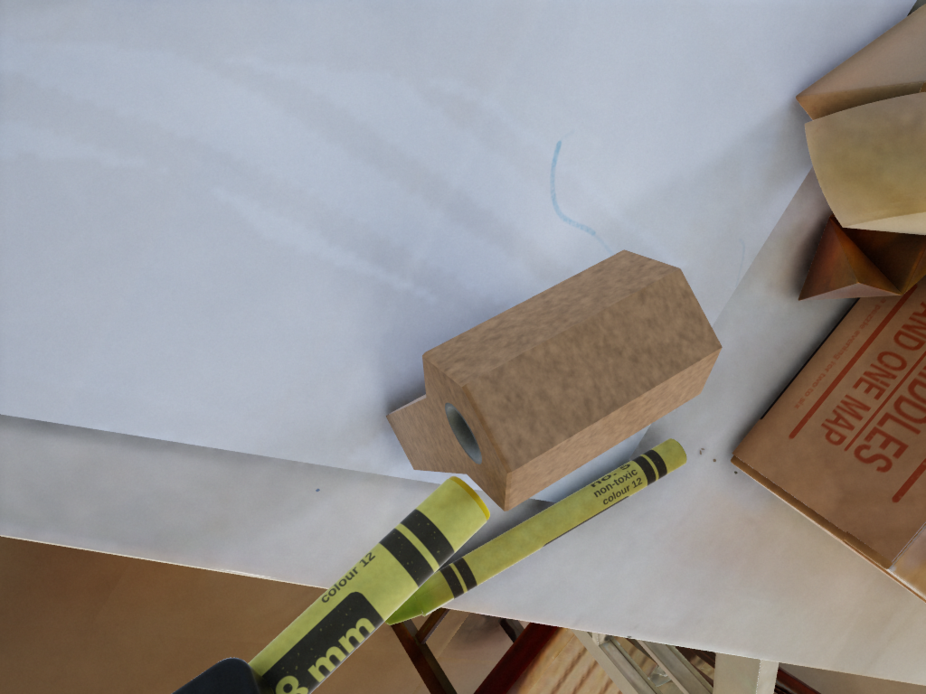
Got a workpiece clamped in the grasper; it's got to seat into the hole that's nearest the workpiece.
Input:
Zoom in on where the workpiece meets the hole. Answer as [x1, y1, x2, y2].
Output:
[280, 350, 600, 670]
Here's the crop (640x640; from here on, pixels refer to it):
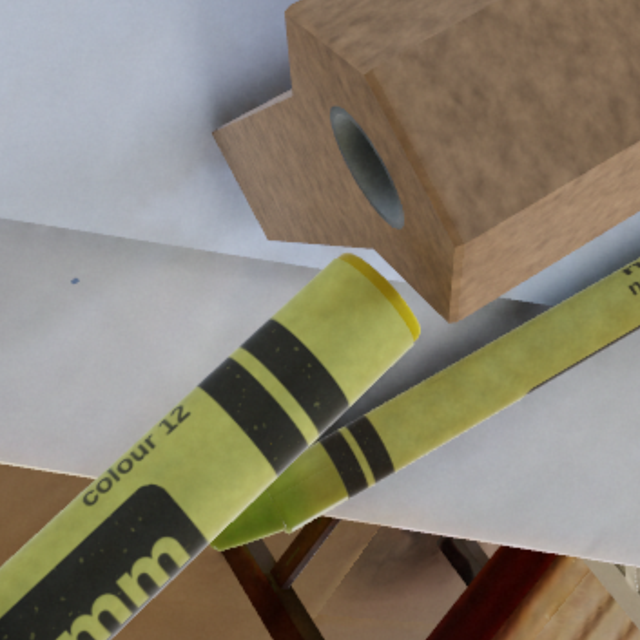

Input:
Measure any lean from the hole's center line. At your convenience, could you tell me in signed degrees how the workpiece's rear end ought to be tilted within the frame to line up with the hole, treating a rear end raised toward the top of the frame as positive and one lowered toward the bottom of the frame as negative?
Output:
+12.5°

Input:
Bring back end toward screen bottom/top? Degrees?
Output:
Toward screen top, 12.5°

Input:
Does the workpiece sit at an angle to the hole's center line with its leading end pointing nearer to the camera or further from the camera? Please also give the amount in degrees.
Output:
1.3 degrees further

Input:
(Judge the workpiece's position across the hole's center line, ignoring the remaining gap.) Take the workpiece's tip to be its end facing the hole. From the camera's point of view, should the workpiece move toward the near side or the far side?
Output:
Toward the far side.

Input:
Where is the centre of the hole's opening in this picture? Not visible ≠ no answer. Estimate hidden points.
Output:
(366, 167)

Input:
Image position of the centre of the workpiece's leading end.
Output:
(383, 292)

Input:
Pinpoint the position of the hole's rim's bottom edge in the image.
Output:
(396, 220)

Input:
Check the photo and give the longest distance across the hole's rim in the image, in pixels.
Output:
122

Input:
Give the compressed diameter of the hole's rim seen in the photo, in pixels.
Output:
30

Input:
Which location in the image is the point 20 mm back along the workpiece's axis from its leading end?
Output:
(164, 499)

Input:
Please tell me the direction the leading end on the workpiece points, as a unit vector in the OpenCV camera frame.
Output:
[0.72, -0.61, 0.34]

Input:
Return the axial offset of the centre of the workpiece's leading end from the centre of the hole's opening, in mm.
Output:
3.6

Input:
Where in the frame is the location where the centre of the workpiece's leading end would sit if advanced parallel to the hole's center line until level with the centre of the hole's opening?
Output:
(426, 266)
